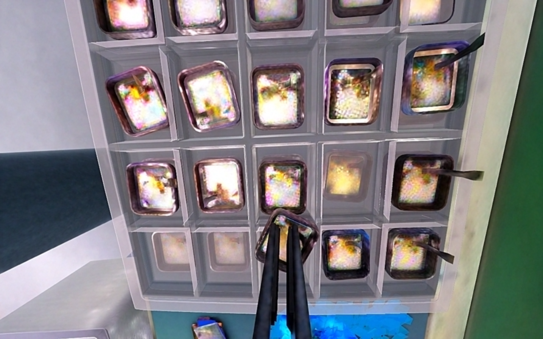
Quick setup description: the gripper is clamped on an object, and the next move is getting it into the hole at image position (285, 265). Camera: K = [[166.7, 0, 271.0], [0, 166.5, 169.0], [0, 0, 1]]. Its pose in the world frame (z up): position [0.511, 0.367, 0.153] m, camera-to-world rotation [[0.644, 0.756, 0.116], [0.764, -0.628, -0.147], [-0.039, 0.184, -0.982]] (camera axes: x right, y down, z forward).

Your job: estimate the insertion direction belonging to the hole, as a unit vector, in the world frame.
[0.00, 0.00, -1.00]

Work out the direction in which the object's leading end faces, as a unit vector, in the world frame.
[0.01, 0.02, -1.00]

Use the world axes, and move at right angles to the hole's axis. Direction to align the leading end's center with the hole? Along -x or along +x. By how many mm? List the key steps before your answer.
Move right ≈ -1.6 mm, along [0.58, 0.81, 0.00]
Move to the far side ≈ 27.9 mm, along [0.81, -0.58, 0.00]
x: -1.6 × 0.58 + 27.9 × 0.81 = 21.7 mm
Answer: 21.7 mm +x

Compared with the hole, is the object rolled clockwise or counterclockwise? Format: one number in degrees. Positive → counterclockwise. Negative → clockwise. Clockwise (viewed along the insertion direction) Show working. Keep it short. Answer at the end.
Across its leading end, its midline runs from (264, 228) to (307, 247)
Matched to the hole, that would run from (262, 237) to (309, 238)
So it's rolled about 26° clockwise
Answer: -26

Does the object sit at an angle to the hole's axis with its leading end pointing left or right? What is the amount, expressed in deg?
1 deg right

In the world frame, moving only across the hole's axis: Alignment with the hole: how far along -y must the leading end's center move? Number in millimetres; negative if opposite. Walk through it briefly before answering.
Move right ≈ -1.6 mm, along [0.58, 0.81, 0.00]
Move to the far side ≈ 27.9 mm, along [0.81, -0.58, 0.00]
y: -1.6 × 0.81 + 27.9 × -0.58 = -17.5 mm
Answer: 17.5

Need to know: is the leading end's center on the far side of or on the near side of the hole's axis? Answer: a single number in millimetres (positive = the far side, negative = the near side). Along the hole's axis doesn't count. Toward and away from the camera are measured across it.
-27.9

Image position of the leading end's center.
(285, 237)

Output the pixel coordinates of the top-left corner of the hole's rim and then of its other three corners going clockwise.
(255, 230), (315, 230), (314, 298), (258, 297)

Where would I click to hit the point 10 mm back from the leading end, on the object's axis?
(286, 245)

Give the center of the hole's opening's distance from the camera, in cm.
16.7 cm

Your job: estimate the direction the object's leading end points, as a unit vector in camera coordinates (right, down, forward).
[0.06, -0.19, 0.98]

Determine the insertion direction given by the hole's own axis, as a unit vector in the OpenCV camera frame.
[0.04, -0.18, 0.98]

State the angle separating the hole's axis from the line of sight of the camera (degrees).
41

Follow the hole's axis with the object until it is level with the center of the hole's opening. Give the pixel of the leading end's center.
(285, 236)
